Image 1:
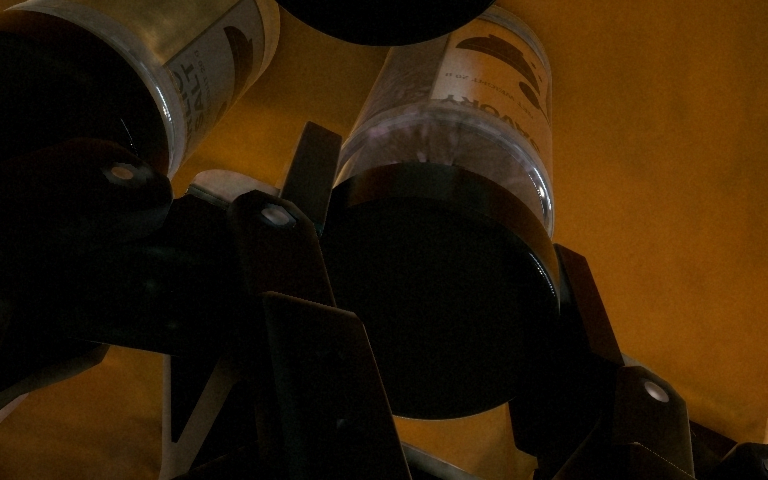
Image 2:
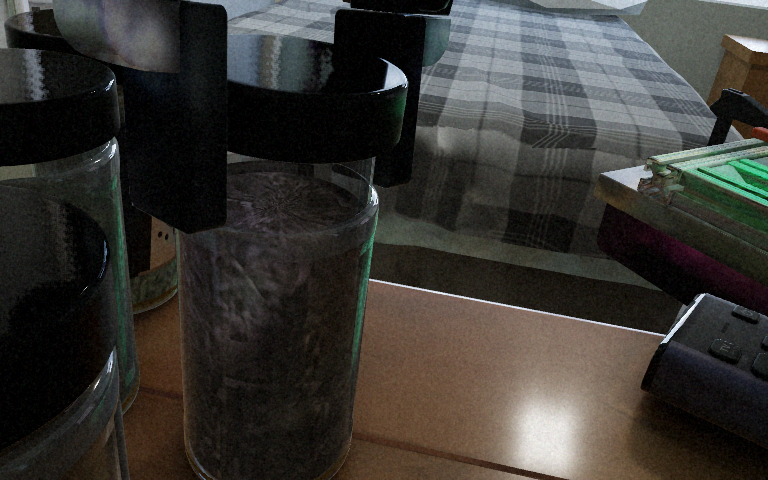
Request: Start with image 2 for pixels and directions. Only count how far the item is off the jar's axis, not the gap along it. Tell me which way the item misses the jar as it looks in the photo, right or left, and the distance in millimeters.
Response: Right, 1.9 millimeters

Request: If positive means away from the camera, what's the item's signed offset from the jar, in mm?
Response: -0.6 mm

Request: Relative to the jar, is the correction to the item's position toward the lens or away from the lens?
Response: Away from the lens

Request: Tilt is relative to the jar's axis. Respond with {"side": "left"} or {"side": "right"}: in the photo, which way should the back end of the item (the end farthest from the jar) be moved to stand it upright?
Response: {"side": "left"}

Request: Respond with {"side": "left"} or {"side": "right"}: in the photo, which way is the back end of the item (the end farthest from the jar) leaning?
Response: {"side": "right"}

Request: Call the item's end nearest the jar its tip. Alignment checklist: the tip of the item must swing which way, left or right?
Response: right
